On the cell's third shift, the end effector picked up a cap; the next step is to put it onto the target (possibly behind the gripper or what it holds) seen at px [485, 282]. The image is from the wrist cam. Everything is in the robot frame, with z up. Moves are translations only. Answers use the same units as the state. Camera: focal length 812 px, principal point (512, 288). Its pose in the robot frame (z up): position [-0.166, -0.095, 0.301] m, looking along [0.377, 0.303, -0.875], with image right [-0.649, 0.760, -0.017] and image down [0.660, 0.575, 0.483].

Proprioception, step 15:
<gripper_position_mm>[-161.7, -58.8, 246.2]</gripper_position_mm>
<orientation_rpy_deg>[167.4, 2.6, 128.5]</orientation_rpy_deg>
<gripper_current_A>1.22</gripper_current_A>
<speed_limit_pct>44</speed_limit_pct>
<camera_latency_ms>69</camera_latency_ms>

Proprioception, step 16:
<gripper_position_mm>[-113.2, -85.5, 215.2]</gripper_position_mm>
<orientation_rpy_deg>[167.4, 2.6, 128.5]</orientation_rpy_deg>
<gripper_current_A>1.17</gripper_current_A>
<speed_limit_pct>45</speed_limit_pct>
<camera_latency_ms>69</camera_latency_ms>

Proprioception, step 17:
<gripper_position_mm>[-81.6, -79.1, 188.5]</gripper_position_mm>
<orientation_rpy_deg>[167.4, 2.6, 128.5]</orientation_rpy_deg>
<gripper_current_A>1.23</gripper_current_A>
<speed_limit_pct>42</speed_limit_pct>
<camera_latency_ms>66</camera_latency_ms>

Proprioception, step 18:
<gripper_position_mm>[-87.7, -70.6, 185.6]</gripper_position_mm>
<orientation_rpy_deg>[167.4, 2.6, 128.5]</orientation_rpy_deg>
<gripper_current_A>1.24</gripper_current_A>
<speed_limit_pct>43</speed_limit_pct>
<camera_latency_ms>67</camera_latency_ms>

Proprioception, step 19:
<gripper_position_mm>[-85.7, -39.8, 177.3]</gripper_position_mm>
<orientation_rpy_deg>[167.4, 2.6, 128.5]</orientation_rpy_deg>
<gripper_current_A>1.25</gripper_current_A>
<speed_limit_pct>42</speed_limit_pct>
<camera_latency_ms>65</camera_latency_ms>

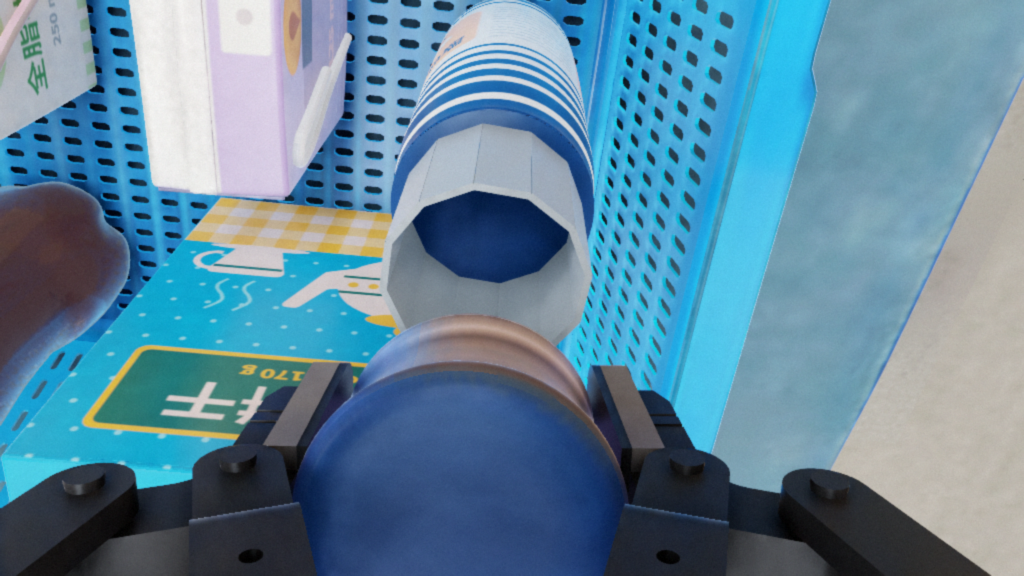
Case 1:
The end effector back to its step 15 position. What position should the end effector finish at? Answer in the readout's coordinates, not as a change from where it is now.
[-161.7, -58.8, 246.2]
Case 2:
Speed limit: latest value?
42%
